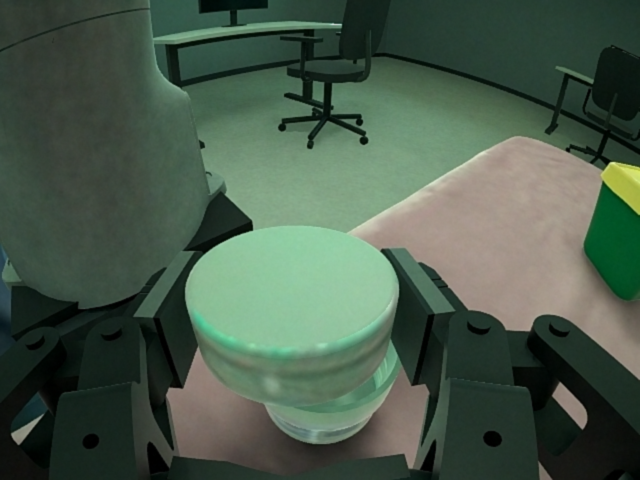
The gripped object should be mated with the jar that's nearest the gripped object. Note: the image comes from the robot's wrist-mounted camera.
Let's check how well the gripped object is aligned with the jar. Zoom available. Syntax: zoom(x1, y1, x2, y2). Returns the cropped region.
zoom(140, 140, 480, 480)
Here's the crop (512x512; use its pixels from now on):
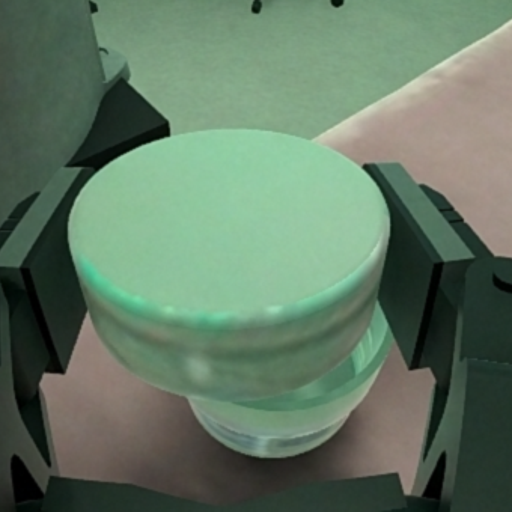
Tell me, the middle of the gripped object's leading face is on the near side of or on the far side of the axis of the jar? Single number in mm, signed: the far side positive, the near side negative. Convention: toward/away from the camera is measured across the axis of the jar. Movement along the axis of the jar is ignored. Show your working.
Leading end at (231, 282), jar at (278, 296)
Gap along the axis ≈ 7.6 mm
Pushed straight on, it lands at (232, 303)
Its miss has a component of 7.4 px to the near side
Scale that way ≈ 4.01 px/mm
Offset = 7.4 / 4.01 = 1.8 mm
Answer: -1.8
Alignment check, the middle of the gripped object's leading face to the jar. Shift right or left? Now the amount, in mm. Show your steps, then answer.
Leading end at (231, 282), jar at (278, 296)
Gap along the axis ≈ 7.6 mm
Pushed straight on, it lands at (232, 303)
Its miss has a component of 45.6 px left
Scale that way ≈ 4.84 px/mm
Offset = 45.6 / 4.84 = 9.4 mm
Answer: right, 9.4 mm
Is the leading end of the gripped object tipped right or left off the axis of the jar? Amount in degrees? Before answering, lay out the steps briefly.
Leading end at (231, 282)
20 mm back along its center line: (227, 197)
If it were straight, that would be at (228, 212)
The difference has a component of 1.9 px left
At about 5.97 px/mm, that's 1.9 / 5.97 = 0.3 mm
Its upper end leans asin(0.3 / 20) = 1° that way, so its leading end points right
Answer: right, 1°
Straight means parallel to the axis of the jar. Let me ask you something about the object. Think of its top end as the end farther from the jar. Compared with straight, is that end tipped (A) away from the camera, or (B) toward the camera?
A
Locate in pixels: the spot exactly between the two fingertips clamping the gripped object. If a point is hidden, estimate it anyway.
(230, 213)
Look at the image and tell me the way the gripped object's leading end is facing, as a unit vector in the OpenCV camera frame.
[-0.02, 0.88, 0.48]
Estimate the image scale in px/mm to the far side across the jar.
4.0
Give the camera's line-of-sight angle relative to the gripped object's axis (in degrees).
46°
